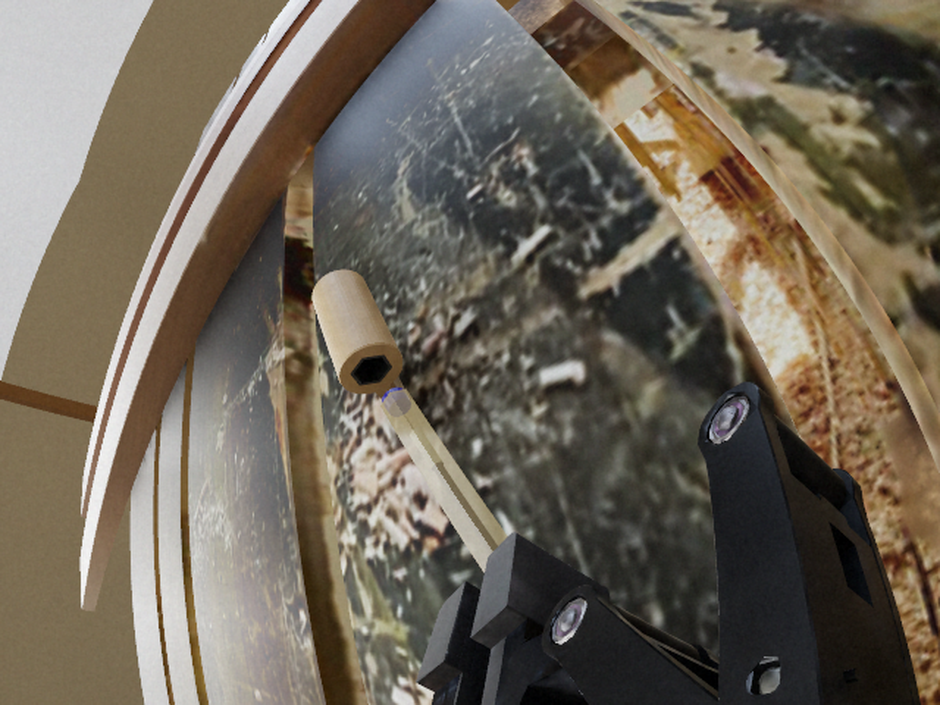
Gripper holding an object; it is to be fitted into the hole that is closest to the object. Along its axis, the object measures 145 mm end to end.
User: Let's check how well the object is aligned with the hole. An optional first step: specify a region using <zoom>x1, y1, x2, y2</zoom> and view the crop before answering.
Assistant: <zoom>190, 300, 480, 590</zoom>
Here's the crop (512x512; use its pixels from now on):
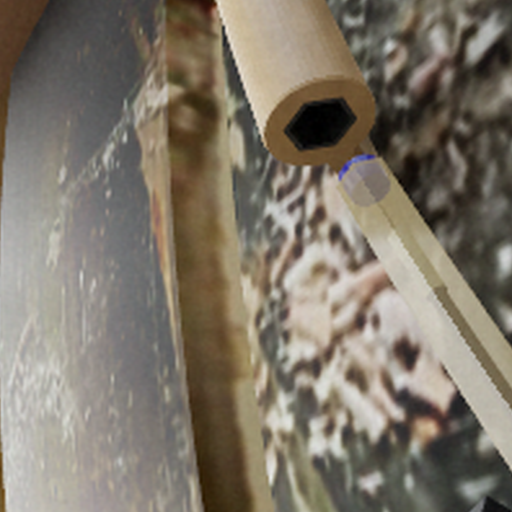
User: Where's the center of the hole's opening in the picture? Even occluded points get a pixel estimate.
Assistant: (320, 124)
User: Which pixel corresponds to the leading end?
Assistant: (358, 170)
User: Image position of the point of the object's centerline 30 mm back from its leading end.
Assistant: (471, 347)
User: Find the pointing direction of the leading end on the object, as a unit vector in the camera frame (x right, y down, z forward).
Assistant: [-0.50, -0.57, 0.66]
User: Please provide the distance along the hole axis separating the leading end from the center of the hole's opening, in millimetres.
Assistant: 15.5 mm
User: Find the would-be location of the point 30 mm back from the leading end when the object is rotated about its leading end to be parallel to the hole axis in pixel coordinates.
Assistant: (452, 366)
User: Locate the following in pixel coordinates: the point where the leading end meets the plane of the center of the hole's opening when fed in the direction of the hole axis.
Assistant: (323, 91)
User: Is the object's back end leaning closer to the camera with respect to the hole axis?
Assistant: Yes
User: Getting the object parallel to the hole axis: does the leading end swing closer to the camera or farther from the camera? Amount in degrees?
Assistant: Closer, 4°
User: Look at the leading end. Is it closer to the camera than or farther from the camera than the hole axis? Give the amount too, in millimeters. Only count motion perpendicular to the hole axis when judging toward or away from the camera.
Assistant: Closer, 6.0 mm
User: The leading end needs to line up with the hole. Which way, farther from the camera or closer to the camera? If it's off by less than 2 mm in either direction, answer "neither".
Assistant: Farther
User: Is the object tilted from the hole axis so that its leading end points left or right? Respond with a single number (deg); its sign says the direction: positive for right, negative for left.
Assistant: -5
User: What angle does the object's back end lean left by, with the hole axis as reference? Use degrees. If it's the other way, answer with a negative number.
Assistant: -5
